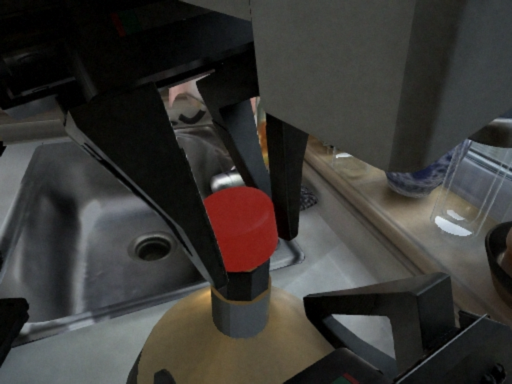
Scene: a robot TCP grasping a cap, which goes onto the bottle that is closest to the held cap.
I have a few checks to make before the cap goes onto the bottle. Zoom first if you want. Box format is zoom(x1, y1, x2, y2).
zoom(190, 180, 320, 310)
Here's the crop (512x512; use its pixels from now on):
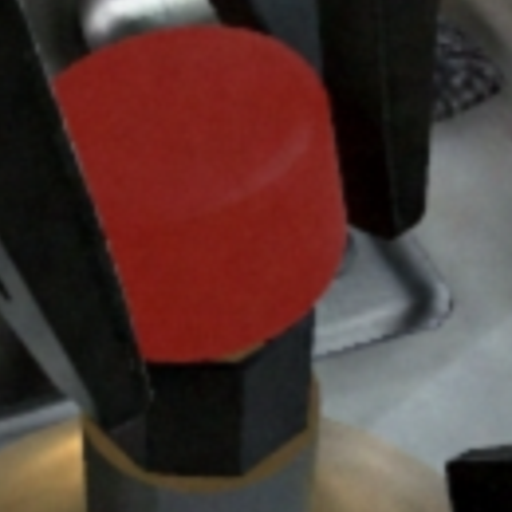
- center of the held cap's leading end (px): [202, 254]
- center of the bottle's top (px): [201, 286]
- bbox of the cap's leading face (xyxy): [58, 157, 346, 368]
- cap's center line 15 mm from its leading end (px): [176, 149]
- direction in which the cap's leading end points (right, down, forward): [0.15, 0.80, 0.58]
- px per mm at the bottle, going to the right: 9.1
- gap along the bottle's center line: 5 mm
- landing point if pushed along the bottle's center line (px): [202, 286]
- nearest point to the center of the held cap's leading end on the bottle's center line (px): [201, 254]

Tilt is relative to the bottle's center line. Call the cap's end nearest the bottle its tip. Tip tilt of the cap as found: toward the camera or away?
As found, the tip is tilted 4° away from the camera.

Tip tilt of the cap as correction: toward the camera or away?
As correction, the tip should be tilted 4° toward the camera.

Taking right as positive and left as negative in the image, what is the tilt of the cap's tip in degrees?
10°

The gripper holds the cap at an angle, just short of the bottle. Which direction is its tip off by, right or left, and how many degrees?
Right, 10 degrees
